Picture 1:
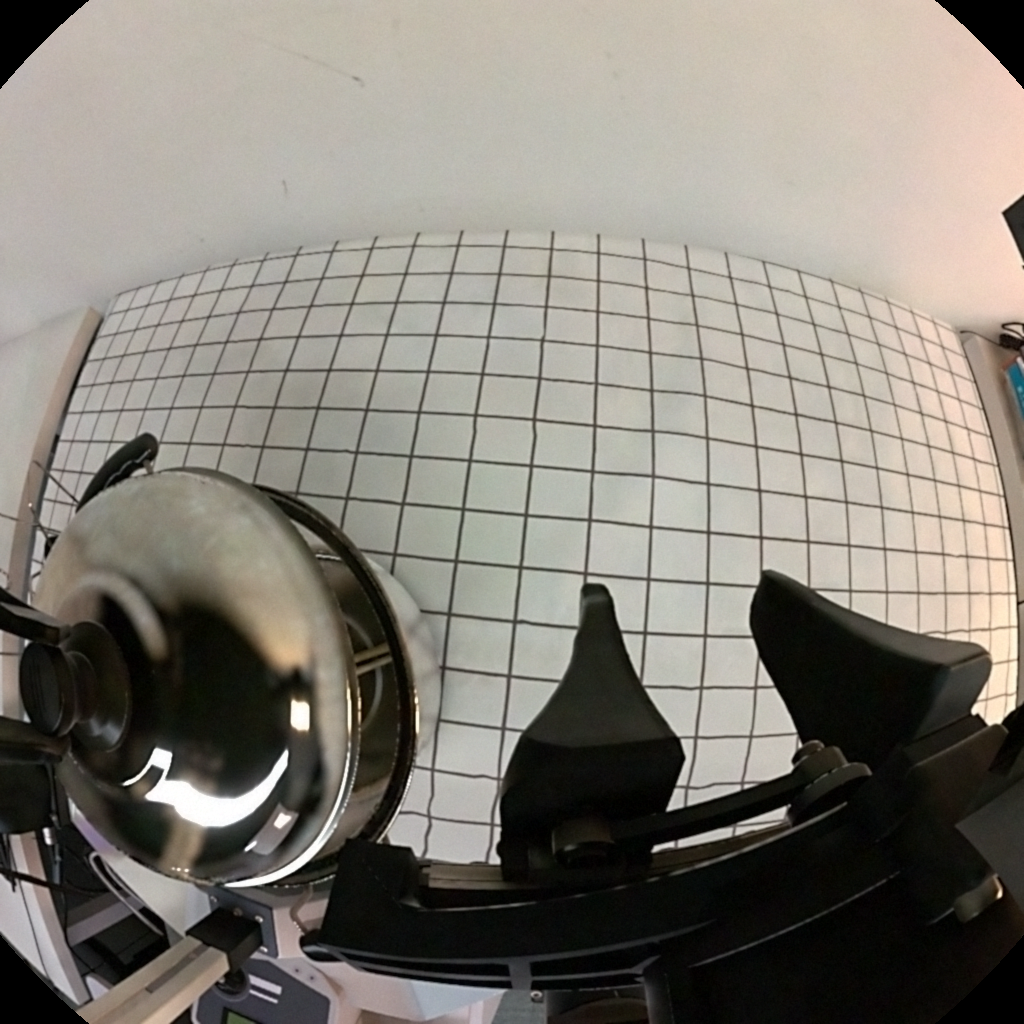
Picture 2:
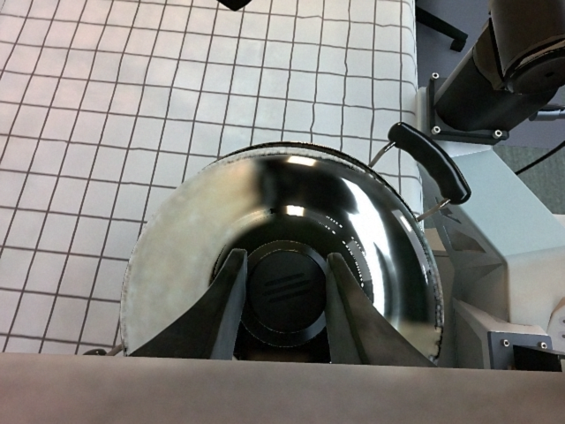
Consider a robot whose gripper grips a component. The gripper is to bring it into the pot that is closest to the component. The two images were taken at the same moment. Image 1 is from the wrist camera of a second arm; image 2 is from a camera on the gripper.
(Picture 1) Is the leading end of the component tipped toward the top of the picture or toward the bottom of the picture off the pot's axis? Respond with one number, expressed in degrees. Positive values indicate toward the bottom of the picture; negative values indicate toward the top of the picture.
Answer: -1
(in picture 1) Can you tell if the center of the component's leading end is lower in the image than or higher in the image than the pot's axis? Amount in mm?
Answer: Higher, 8 mm
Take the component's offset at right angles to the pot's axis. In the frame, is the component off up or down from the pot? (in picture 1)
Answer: up
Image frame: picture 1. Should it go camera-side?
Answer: Yes.
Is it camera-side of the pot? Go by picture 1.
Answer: No.
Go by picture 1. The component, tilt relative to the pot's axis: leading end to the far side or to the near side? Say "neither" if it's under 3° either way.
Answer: neither
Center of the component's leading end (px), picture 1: [162, 681]
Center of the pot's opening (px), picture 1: [212, 692]
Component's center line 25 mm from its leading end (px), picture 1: [127, 684]
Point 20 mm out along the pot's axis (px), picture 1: [188, 695]
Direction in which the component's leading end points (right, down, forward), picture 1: [0.01, 0.25, 0.97]
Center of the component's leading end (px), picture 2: [283, 292]
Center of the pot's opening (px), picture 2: [288, 274]
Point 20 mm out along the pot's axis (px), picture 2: [289, 272]
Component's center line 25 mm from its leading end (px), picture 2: [284, 291]
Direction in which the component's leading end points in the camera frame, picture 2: [-0.02, 0.28, 0.96]
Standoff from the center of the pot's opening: 25 mm
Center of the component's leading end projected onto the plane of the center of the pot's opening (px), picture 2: [282, 292]
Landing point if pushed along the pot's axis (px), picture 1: [193, 679]
